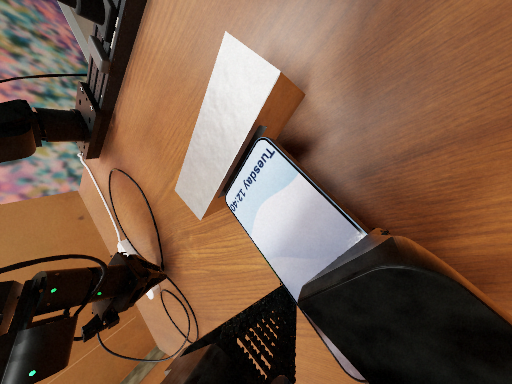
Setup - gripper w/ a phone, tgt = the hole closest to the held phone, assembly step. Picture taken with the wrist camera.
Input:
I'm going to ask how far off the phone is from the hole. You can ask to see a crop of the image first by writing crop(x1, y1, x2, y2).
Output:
crop(160, 30, 400, 270)
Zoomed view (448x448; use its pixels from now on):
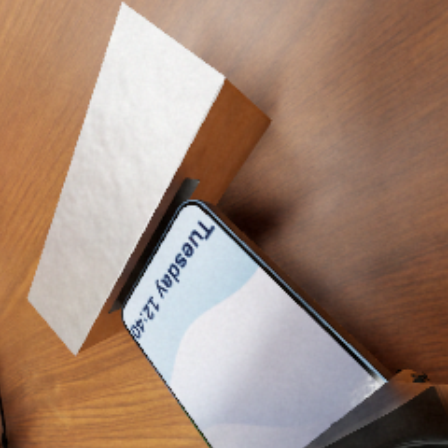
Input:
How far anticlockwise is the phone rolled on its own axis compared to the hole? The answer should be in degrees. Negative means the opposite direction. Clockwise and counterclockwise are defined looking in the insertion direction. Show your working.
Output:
Across its leading end, its midline runs from (124, 308) to (188, 199)
Matched to the hole, that would run from (124, 308) to (189, 199)
So it's rolled about 1° anticlockwise
Answer: 1
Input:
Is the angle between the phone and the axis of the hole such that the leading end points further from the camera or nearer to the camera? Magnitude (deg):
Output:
Further, 9°
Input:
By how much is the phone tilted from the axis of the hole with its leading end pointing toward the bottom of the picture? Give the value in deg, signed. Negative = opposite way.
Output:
-5
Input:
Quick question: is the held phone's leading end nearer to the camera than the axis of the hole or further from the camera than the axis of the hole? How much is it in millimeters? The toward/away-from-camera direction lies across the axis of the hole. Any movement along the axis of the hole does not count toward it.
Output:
Can't tell exactly from this view: somewhere between 8.0 mm nearer and 2.0 mm further. I'd look again from closer, or from another side.
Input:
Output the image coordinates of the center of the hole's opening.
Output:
(148, 255)
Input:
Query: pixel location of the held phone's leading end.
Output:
(152, 261)
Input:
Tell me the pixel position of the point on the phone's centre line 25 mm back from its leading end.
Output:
(184, 299)
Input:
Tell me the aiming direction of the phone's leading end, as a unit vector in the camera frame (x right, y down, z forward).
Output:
[-0.59, -0.72, 0.35]
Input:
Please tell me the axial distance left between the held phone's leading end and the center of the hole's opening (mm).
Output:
4.5 mm
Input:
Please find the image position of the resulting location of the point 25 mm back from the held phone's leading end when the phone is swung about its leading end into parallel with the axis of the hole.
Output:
(189, 298)
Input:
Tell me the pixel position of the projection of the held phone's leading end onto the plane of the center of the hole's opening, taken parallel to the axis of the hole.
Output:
(146, 255)
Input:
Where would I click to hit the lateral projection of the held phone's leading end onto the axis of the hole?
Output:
(154, 261)
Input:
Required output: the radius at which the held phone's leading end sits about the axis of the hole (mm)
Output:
2.1 mm
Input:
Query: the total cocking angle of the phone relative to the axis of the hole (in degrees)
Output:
10°
